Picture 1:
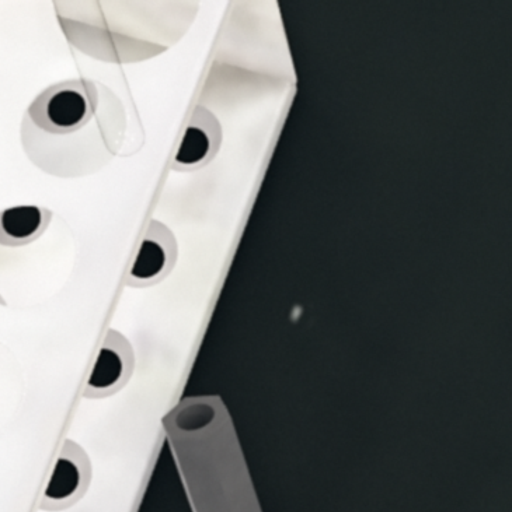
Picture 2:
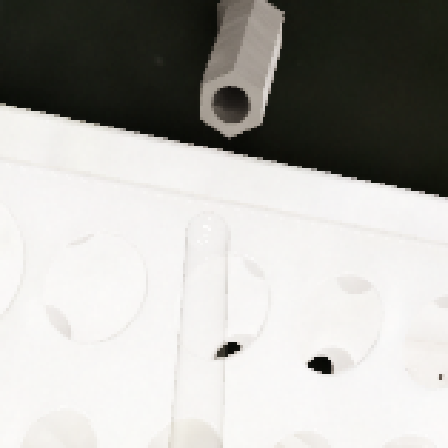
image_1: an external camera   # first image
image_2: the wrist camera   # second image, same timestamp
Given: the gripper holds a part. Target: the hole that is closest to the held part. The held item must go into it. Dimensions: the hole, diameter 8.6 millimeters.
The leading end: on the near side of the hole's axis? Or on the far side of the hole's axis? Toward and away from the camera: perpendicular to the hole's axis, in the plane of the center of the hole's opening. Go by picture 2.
near side
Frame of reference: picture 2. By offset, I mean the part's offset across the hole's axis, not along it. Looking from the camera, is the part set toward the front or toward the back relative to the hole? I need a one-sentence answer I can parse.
It is set toward the front.
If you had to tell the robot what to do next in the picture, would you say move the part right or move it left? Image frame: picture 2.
I'd say move it left.
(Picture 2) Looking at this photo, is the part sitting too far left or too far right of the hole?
It's sitting too far right.
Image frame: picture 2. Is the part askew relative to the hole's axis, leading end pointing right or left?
left
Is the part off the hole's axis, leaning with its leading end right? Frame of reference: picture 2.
no
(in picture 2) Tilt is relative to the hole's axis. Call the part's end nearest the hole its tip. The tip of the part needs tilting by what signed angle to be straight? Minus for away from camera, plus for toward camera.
+2.4°
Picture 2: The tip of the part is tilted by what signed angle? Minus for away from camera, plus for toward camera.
-2.4°
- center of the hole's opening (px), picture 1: (194, 416)
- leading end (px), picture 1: (128, 149)
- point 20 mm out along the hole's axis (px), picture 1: (170, 344)
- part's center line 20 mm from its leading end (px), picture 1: (98, 66)
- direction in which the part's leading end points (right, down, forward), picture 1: [0.23, 0.70, 0.67]
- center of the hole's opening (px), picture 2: (231, 104)
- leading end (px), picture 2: (208, 225)
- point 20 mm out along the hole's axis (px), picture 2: (219, 142)
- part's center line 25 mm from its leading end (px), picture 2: (204, 291)
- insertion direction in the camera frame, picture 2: [0.11, -0.59, 0.80]
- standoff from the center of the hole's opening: 70.5 mm
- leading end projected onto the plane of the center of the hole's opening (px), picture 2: (250, 78)
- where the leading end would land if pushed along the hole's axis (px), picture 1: (220, 426)
